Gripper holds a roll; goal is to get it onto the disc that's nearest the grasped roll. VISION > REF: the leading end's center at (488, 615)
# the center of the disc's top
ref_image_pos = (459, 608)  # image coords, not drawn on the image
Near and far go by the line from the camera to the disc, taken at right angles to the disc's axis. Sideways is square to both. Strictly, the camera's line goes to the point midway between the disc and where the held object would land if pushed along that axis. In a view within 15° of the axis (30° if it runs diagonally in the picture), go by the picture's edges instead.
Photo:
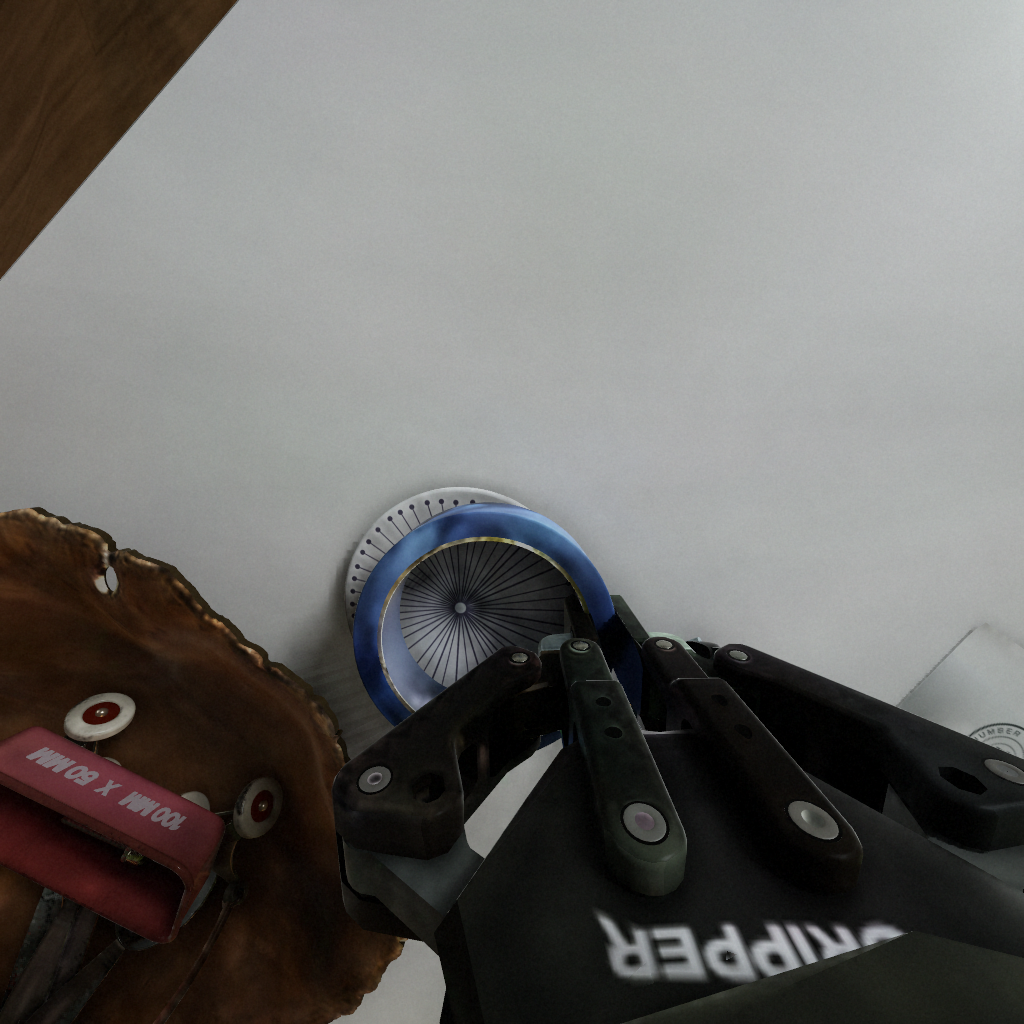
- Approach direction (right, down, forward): [0.07, -0.15, 0.99]
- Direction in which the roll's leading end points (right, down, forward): [-0.01, -0.15, 0.99]
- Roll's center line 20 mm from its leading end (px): (485, 637)
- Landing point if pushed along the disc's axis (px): (489, 610)
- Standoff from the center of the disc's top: 4.7 mm
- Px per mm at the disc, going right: 2.3
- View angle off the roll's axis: 23 degrees
